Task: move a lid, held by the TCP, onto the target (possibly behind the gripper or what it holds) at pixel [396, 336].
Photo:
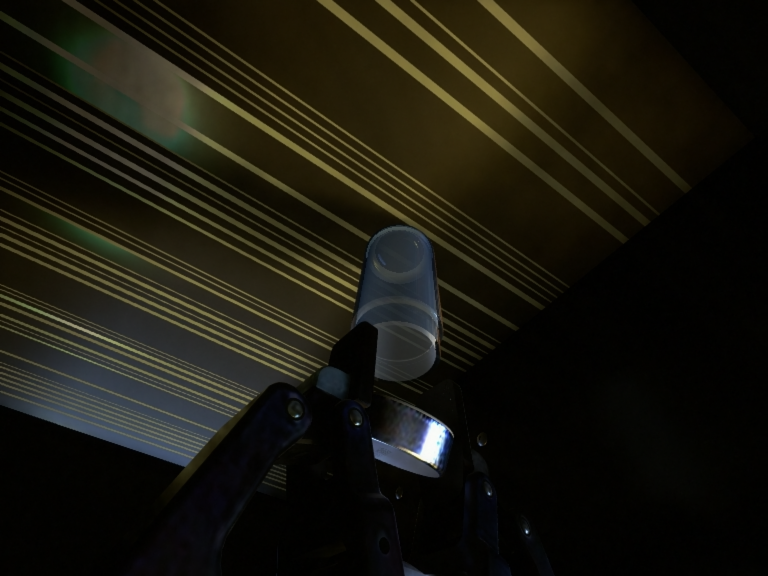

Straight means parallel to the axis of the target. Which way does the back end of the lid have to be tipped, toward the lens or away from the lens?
Toward the lens
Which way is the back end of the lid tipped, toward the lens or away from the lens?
Away from the lens
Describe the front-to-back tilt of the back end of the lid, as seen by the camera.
Leaning away from the camera
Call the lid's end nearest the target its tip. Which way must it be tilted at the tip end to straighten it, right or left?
left
